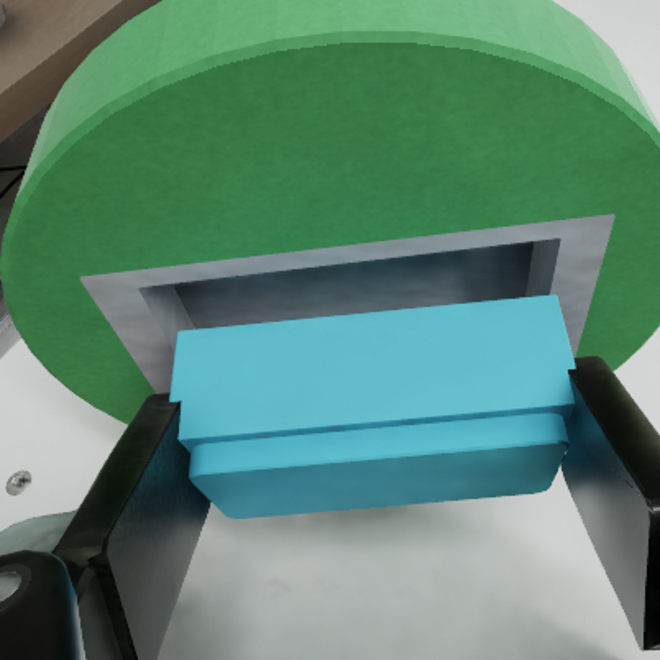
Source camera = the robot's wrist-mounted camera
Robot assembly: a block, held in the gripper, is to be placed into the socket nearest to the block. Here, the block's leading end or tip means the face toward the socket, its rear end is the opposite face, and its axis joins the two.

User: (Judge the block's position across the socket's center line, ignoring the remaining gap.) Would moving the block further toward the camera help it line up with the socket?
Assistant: Yes
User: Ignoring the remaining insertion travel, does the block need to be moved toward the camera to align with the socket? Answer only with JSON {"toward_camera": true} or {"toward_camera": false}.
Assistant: {"toward_camera": true}
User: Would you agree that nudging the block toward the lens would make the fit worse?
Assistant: No
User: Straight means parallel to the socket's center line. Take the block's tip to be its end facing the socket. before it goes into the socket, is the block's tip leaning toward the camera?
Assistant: yes
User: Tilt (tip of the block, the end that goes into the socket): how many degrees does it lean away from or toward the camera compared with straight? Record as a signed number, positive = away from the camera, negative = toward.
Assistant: -4.8°
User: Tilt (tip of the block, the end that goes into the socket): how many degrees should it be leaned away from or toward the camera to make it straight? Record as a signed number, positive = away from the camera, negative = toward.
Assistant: 4.8°
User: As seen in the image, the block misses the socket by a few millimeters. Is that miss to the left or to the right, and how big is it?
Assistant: To the right, 2.0 mm
